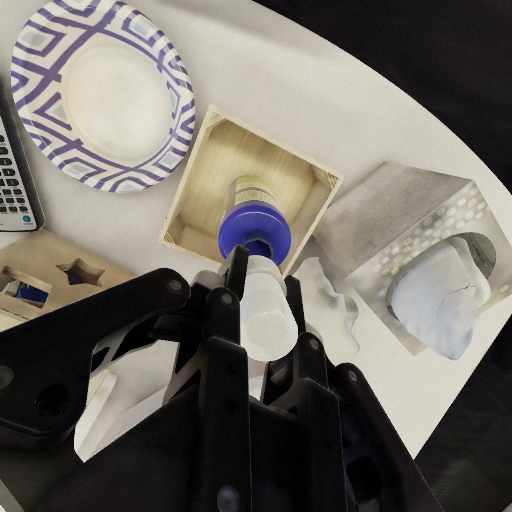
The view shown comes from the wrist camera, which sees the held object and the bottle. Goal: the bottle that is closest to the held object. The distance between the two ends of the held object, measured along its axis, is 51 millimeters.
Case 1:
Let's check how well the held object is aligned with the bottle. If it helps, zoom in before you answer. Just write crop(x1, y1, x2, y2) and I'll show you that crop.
crop(130, 160, 340, 370)
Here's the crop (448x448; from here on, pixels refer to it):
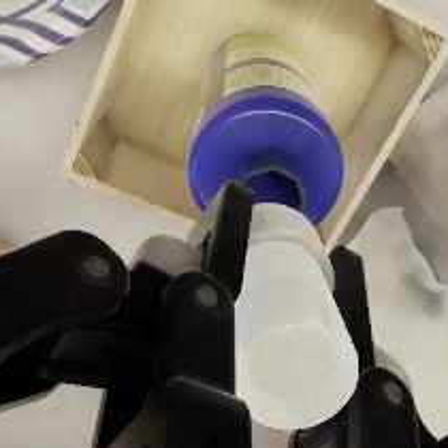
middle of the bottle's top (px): (270, 200)
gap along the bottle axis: 0.0339 m
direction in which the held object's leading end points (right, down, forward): [-0.11, -0.32, 0.94]
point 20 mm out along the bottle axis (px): (274, 231)
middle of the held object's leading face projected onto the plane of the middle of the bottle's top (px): (259, 200)

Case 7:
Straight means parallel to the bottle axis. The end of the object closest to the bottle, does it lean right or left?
It leans left.
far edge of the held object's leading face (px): (271, 307)

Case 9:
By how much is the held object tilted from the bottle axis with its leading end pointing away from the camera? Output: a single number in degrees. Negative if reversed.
+5.4

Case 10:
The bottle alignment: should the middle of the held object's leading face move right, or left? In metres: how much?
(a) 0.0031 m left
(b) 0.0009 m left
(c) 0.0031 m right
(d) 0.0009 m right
c

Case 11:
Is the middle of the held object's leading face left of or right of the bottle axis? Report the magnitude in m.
left, 0.0031 m
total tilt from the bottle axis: 6.4°
